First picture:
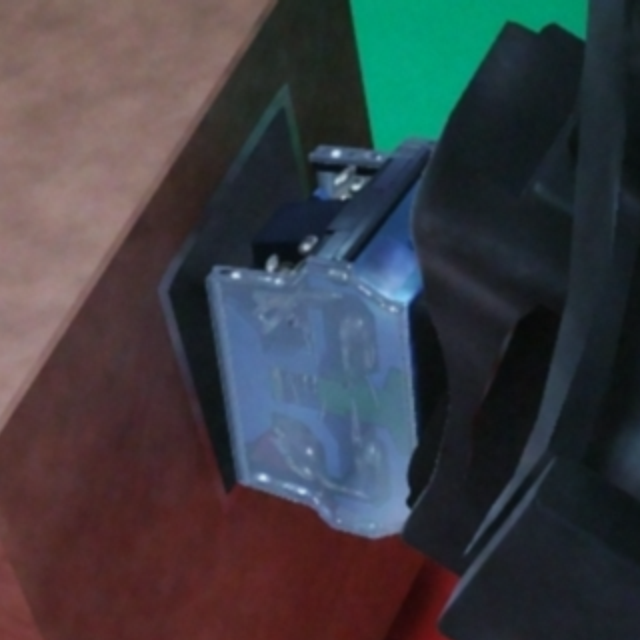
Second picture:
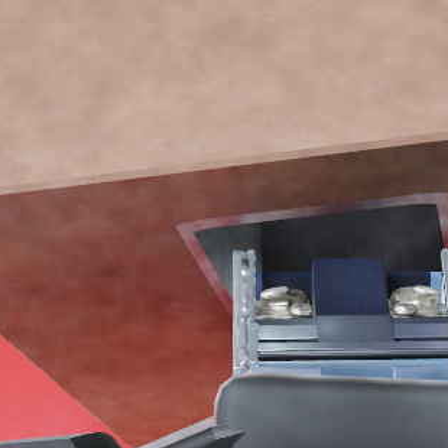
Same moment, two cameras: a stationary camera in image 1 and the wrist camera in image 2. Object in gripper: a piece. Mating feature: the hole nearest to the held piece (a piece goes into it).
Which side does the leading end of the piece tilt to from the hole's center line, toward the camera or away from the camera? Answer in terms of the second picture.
away
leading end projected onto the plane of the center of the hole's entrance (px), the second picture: (340, 288)

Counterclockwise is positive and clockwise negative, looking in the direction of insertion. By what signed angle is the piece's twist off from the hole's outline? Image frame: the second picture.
-13°

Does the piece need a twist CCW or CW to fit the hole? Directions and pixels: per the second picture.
It needs a 13° twist CCW.

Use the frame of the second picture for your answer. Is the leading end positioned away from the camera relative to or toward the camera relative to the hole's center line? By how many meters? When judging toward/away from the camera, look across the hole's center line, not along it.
away, 0.0005 m

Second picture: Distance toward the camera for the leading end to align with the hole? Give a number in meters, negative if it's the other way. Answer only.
0.0005
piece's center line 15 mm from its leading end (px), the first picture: (393, 338)
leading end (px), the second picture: (341, 306)
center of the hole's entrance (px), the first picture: (254, 306)
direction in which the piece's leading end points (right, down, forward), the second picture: [-0.06, -0.92, 0.39]
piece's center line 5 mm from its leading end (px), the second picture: (343, 340)
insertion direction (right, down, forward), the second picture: [-0.05, -0.94, 0.33]
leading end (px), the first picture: (276, 313)
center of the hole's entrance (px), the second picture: (338, 286)
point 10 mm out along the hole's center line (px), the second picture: (342, 355)
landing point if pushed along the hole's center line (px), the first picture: (255, 308)

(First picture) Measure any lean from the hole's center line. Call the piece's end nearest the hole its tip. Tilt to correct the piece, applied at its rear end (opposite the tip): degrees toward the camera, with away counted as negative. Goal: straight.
-2°

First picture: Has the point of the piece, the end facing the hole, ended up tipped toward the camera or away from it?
Away from it
